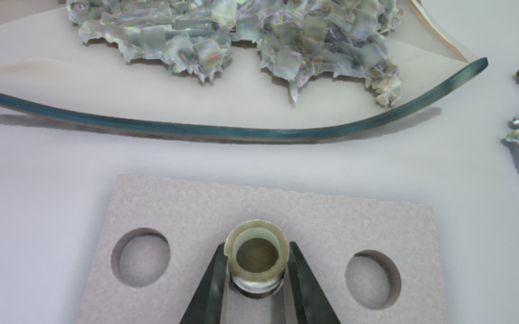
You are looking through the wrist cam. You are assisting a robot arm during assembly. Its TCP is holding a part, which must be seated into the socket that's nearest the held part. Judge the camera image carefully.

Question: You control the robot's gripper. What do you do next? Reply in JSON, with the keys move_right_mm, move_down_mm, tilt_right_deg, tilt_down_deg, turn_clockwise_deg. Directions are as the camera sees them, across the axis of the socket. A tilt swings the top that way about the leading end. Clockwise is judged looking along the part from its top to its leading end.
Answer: {"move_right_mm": 0.2, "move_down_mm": 0.2, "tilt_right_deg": 5, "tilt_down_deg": 11, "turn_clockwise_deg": 0}
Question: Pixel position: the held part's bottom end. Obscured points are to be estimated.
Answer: [257, 265]
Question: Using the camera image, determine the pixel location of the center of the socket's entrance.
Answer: [257, 267]
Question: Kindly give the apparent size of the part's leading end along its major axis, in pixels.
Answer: 57 px
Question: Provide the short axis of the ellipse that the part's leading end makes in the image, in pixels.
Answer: 56 px
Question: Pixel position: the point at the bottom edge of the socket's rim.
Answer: [257, 299]
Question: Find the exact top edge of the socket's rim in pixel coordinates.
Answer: [257, 238]
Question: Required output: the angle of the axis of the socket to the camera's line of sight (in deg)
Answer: 6°
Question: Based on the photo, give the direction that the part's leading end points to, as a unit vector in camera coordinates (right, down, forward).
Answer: [0.02, 0.57, 0.82]
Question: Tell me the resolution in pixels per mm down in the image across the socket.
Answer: 3.9
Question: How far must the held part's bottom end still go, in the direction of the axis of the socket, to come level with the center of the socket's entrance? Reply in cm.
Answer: Can't tell exactly when looking along the axis: roughly 0 to 1 cm. A look from the side would help.
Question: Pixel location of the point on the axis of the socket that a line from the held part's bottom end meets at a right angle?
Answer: [258, 266]
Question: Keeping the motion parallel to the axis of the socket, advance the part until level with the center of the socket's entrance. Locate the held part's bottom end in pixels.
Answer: [257, 266]
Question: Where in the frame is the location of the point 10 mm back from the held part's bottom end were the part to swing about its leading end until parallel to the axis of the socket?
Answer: [260, 260]
